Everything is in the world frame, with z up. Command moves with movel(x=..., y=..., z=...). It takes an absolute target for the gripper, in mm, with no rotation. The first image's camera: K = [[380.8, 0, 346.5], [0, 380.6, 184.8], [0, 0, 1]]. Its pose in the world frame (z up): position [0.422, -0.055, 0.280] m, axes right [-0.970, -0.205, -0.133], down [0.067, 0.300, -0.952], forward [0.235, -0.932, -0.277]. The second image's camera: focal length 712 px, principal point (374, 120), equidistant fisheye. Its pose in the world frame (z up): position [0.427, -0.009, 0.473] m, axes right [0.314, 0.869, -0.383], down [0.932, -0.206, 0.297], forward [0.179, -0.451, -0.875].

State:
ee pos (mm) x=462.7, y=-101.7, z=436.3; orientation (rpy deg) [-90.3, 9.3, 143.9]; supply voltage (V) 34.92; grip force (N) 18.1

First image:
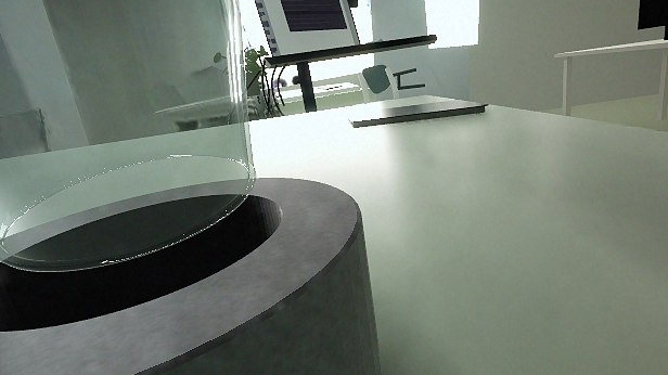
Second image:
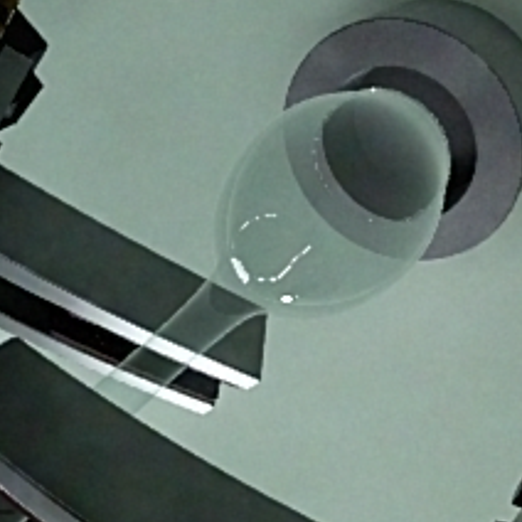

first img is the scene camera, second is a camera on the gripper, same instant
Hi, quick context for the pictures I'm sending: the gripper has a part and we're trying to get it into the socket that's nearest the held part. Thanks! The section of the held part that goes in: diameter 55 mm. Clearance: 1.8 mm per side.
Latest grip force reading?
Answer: 18.1 N

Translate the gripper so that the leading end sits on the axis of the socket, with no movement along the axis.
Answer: movel(x=461.9, y=-98.4, z=436.3)

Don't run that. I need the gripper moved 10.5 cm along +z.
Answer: movel(x=462.7, y=-101.7, z=541.3)
